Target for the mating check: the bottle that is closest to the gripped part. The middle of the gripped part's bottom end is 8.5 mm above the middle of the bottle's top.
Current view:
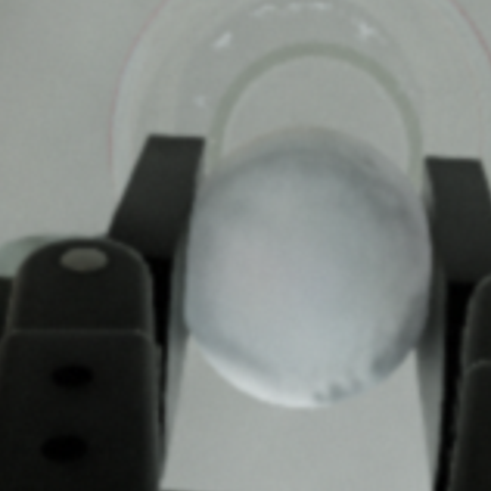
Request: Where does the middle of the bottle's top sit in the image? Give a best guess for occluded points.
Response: (315, 154)
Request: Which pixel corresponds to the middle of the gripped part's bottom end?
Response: (306, 248)
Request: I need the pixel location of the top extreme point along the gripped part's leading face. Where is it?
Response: (306, 123)
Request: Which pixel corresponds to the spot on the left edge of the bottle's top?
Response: (222, 154)
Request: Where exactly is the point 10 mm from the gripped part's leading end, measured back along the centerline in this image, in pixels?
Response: (304, 278)
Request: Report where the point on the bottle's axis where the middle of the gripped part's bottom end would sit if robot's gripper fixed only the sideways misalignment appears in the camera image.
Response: (315, 157)
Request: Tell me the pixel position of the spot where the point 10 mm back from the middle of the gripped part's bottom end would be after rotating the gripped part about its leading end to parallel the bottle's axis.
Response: (306, 257)
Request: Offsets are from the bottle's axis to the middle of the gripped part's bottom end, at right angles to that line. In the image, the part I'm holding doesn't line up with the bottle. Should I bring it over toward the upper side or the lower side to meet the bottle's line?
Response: upper
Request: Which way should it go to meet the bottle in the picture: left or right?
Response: Right
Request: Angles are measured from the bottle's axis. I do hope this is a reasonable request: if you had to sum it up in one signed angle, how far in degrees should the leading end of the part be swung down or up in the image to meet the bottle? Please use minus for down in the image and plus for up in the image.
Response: -13°
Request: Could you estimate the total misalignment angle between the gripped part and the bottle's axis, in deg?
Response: 13°
